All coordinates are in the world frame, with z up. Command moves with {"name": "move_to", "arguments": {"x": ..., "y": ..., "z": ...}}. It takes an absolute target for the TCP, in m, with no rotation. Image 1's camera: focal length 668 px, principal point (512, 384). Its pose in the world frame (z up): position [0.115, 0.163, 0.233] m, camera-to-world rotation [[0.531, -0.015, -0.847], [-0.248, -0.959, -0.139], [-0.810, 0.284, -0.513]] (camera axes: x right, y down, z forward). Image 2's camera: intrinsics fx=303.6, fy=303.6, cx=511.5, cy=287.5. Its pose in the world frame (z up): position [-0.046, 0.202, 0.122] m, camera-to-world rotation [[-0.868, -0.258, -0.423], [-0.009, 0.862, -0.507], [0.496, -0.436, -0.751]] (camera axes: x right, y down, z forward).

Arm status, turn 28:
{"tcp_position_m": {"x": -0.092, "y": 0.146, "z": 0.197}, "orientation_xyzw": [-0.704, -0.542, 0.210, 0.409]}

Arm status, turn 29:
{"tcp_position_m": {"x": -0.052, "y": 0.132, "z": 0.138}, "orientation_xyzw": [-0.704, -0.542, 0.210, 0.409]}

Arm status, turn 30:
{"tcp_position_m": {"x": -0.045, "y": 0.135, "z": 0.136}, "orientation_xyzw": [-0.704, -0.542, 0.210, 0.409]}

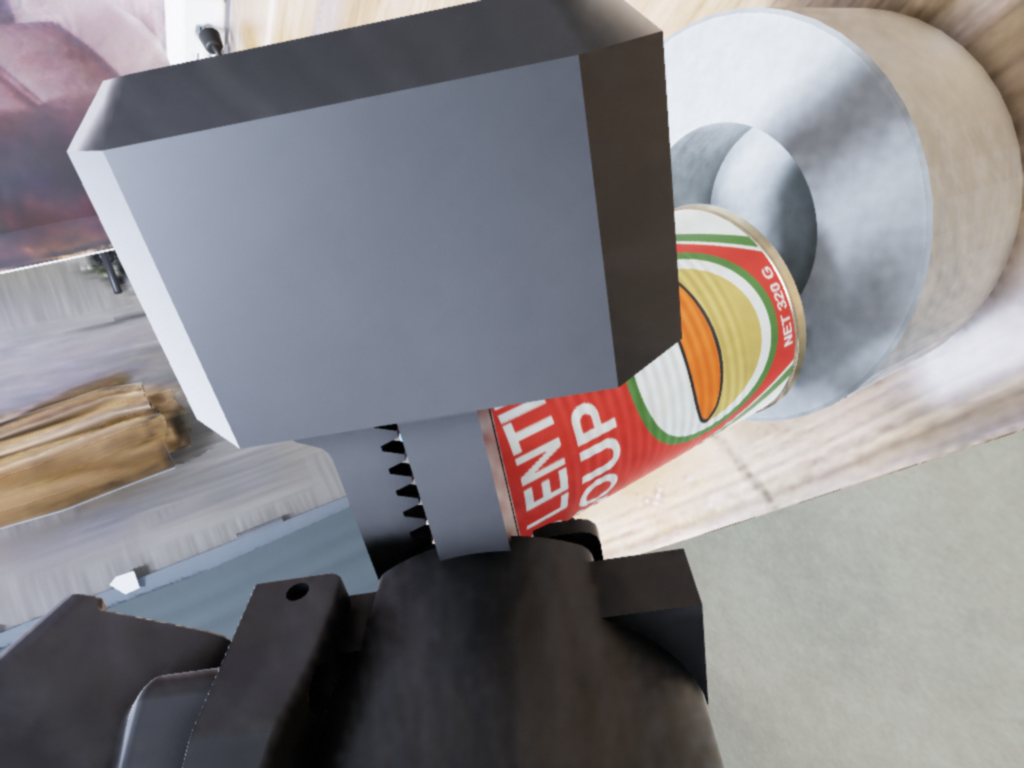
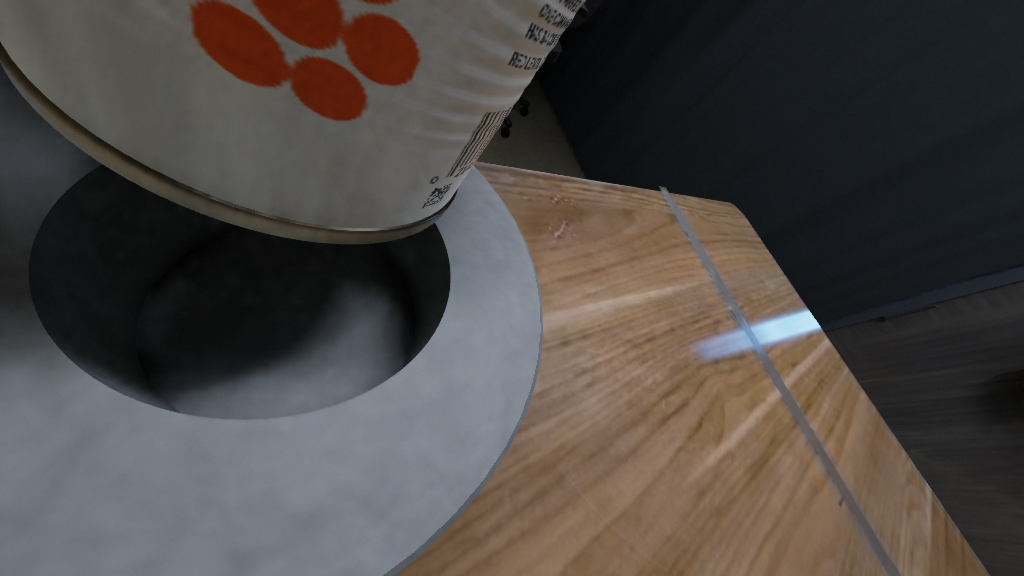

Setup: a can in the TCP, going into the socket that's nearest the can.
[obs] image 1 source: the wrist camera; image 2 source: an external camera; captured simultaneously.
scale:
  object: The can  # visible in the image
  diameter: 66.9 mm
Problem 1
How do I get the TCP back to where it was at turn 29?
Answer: {"name": "move_to", "arguments": {"x": -0.052, "y": 0.132, "z": 0.138}}
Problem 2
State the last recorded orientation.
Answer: [-0.704, -0.542, 0.210, 0.409]
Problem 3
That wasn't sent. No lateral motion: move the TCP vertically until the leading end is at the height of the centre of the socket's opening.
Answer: {"name": "move_to", "arguments": {"x": -0.045, "y": 0.135, "z": 0.119}}
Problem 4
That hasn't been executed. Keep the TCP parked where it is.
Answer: {"name": "move_to", "arguments": {"x": -0.045, "y": 0.135, "z": 0.136}}
